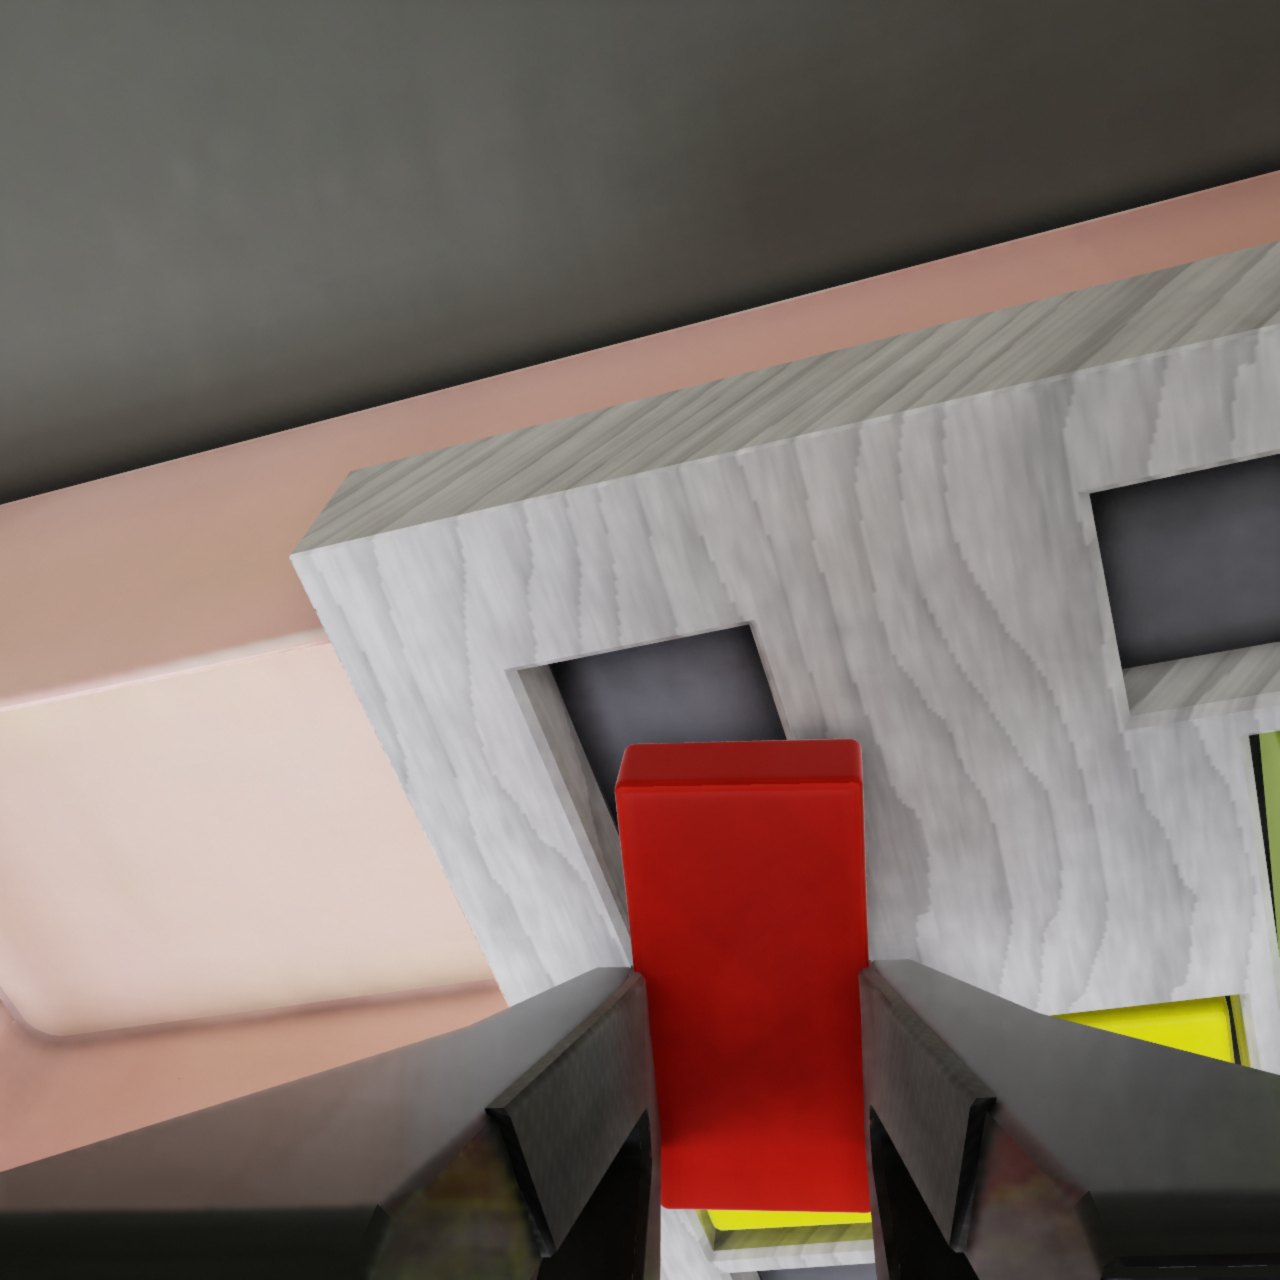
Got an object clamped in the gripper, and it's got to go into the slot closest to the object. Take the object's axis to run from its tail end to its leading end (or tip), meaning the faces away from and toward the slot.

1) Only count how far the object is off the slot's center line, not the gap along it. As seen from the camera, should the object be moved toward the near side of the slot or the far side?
near

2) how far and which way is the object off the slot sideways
5.9 mm right

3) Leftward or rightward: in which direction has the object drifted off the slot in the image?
Rightward

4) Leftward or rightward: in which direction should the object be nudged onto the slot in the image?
Leftward

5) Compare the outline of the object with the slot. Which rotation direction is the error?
Clockwise

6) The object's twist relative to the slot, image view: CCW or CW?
CW

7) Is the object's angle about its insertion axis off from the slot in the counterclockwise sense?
No.

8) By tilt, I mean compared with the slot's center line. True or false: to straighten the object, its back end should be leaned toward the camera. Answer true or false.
false

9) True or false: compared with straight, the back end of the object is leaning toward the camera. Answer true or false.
true
